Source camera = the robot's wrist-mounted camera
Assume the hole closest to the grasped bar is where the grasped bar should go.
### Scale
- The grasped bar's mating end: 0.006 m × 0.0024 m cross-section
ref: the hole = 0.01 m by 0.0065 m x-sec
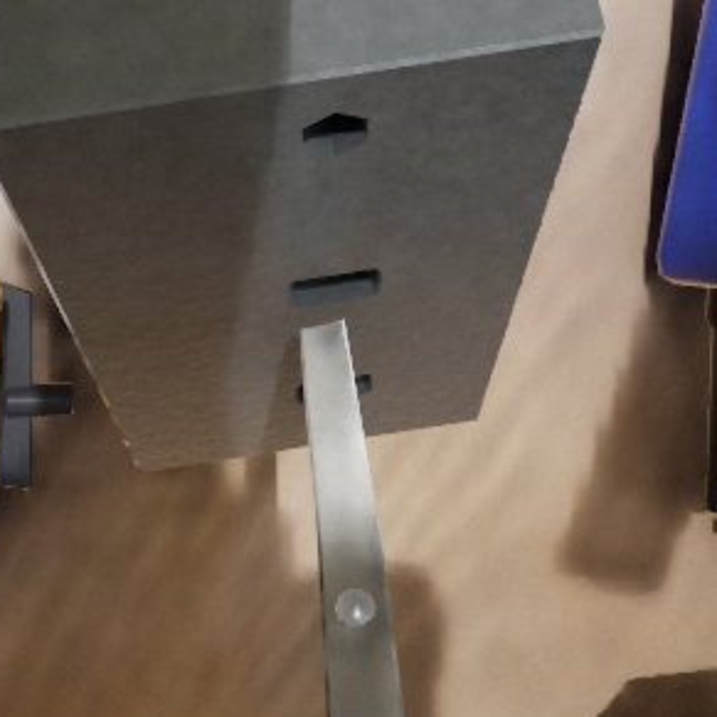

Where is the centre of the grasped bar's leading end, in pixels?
(322, 325)
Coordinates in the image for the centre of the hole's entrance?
(334, 289)
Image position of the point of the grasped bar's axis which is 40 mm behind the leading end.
(357, 688)
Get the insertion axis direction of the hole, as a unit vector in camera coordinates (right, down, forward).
[-0.15, -0.95, 0.28]
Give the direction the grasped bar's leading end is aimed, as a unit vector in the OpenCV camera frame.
[-0.07, -0.91, 0.40]
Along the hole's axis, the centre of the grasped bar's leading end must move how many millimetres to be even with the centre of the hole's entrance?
3.9 mm
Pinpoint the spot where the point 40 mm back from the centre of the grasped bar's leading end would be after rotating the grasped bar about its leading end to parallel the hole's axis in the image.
(387, 695)
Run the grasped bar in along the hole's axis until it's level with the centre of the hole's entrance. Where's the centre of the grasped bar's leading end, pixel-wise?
(316, 293)
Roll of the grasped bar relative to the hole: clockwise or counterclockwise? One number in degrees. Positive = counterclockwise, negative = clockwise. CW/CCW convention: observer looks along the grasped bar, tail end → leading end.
2
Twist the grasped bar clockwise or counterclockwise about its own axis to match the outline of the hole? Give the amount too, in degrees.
Clockwise, 2°
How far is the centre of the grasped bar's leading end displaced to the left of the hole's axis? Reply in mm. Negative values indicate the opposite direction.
2.0
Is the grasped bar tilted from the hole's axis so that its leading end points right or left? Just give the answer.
Right
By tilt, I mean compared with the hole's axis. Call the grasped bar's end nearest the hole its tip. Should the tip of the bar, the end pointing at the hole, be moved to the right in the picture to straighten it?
No
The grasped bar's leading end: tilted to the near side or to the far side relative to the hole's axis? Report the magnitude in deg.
Far side, 8°
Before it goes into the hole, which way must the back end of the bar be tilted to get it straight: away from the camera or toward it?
The back end must be tilted 8° away from the camera.
